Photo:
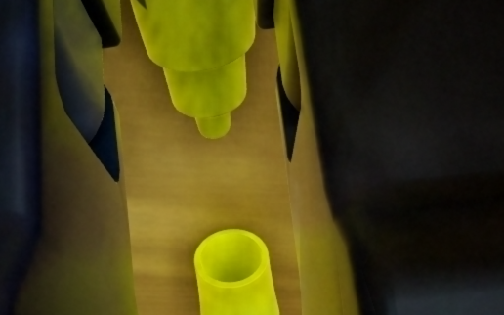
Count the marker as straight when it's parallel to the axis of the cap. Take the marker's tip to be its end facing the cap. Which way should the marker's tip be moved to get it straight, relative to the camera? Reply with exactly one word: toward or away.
toward
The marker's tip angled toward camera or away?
away
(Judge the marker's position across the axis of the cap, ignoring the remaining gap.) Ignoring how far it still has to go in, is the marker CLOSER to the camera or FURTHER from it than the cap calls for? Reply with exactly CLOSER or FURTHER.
CLOSER
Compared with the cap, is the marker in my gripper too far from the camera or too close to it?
It's too close to the camera.
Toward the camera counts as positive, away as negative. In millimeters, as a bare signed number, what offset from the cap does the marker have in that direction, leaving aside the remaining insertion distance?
2
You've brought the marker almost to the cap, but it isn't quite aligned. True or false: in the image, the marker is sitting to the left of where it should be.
False
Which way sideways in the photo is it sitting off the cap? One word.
right
